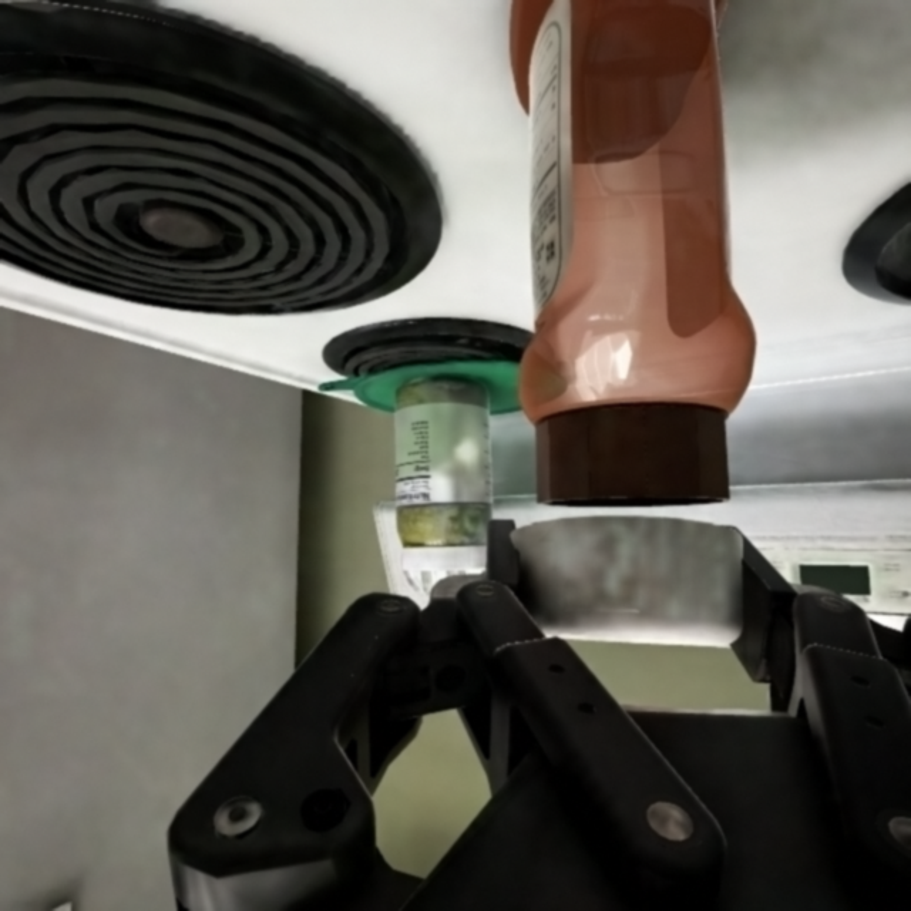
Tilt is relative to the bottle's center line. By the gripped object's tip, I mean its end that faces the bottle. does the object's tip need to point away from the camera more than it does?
no
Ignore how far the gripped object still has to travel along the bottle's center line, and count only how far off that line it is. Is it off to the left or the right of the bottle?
left
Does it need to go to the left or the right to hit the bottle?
right
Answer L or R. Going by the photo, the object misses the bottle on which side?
L
